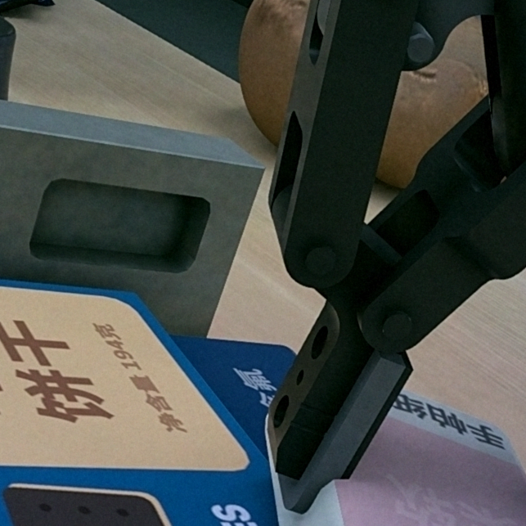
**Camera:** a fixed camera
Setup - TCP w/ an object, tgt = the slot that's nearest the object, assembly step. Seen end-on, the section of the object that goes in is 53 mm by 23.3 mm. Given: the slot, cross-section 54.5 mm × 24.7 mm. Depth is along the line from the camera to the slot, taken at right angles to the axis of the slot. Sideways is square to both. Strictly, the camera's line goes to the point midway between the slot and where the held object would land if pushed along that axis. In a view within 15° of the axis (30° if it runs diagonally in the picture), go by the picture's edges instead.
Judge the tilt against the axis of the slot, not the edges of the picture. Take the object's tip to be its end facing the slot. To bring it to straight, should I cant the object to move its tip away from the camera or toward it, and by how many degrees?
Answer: Tip toward the camera, 17°
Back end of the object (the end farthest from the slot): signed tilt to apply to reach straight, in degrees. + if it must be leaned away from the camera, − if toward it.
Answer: 17°
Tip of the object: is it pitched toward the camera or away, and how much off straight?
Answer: Away, 17°
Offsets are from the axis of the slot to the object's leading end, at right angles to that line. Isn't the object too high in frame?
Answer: Yes
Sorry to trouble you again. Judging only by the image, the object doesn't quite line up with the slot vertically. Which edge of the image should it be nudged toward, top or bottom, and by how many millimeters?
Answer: Bottom, 11 mm
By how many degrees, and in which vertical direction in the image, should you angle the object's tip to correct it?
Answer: 20° down
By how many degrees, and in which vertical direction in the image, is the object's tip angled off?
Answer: 20° up
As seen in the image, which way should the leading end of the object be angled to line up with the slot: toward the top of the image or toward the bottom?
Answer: bottom
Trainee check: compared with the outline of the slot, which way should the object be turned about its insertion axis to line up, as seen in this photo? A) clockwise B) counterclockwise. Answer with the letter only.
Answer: B
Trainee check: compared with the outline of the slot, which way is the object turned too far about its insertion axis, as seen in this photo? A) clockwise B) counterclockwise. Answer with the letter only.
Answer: A
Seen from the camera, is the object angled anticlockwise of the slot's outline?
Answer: No
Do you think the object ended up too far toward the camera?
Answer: No
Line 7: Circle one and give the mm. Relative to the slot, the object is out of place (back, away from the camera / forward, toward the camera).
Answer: Back, away from the camera, 9 mm
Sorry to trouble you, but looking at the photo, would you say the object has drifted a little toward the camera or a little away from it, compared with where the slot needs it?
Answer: away
